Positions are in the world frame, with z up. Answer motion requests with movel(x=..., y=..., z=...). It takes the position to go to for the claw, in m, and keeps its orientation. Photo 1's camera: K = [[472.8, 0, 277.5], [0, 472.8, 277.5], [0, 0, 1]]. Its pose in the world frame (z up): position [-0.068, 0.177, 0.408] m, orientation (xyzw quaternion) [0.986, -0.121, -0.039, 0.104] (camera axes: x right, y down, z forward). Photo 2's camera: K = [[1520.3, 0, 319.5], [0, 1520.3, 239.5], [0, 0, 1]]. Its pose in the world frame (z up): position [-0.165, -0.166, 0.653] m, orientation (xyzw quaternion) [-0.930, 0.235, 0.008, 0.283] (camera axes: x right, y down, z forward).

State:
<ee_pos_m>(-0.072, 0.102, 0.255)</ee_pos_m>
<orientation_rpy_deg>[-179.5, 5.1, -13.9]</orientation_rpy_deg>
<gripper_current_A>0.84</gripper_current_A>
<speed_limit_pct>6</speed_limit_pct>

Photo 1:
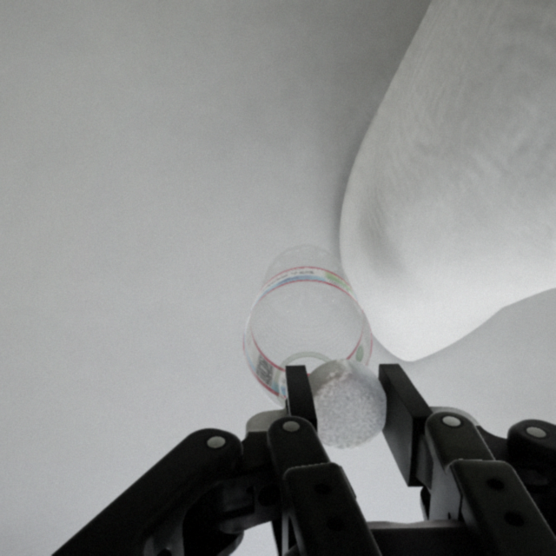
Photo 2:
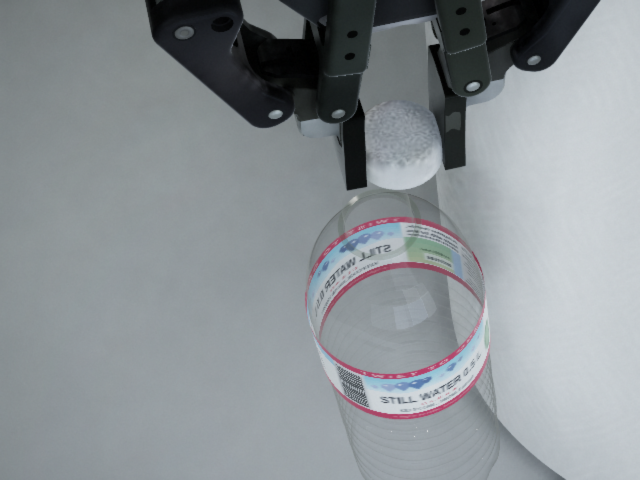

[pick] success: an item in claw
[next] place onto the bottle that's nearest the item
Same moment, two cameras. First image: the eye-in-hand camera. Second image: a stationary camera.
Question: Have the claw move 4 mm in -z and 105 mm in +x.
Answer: movel(x=0.033, y=0.102, z=0.251)
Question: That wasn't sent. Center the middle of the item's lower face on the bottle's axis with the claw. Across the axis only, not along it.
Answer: movel(x=-0.084, y=0.098, z=0.255)
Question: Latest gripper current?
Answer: 0.84 A
